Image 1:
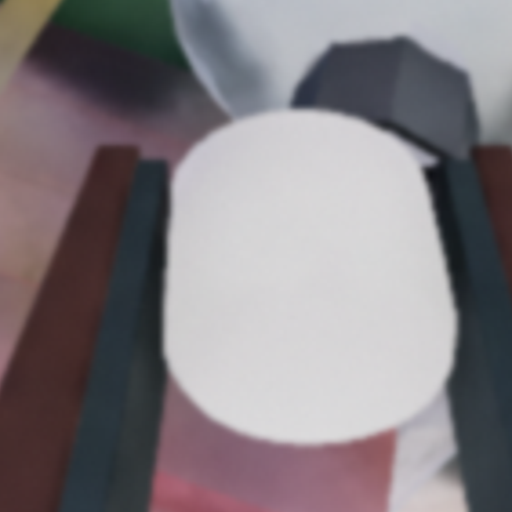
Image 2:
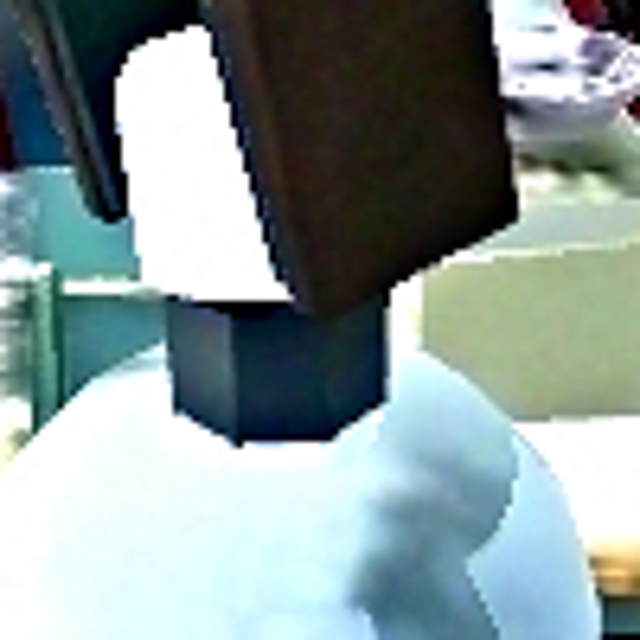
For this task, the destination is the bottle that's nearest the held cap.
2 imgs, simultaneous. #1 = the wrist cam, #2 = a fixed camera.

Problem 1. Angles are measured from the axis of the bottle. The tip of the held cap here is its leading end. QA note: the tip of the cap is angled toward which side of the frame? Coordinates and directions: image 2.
Right

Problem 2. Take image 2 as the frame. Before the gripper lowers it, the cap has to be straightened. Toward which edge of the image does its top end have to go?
Right

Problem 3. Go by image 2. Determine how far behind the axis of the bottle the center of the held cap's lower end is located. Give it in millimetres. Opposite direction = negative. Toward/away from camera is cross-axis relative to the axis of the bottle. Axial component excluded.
-7.4

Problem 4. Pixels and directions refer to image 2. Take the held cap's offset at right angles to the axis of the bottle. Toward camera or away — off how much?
7.4 mm toward the camera.

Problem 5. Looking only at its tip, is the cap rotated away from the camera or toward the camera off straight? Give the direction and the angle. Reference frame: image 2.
Toward the camera, 10.5°

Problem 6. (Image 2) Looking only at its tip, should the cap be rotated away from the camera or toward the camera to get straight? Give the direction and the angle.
Away from the camera, 10.5°

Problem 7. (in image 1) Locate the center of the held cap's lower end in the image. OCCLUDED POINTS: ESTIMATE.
[298, 207]

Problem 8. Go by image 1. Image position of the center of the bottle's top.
[370, 196]

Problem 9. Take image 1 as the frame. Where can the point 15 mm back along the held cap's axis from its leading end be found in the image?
[302, 326]

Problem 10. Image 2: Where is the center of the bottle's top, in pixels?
[275, 257]

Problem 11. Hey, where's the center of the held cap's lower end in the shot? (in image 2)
[291, 243]

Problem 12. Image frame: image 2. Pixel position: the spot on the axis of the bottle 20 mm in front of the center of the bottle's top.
[270, 67]

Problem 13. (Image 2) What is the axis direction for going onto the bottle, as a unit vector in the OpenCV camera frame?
[0.05, 0.85, 0.53]

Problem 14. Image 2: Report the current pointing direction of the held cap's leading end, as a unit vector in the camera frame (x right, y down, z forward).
[0.16, 0.92, 0.36]

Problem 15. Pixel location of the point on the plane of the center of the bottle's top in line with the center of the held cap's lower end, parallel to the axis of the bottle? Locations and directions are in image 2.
[292, 296]

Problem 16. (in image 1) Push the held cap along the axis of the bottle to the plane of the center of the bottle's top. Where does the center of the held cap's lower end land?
[308, 170]
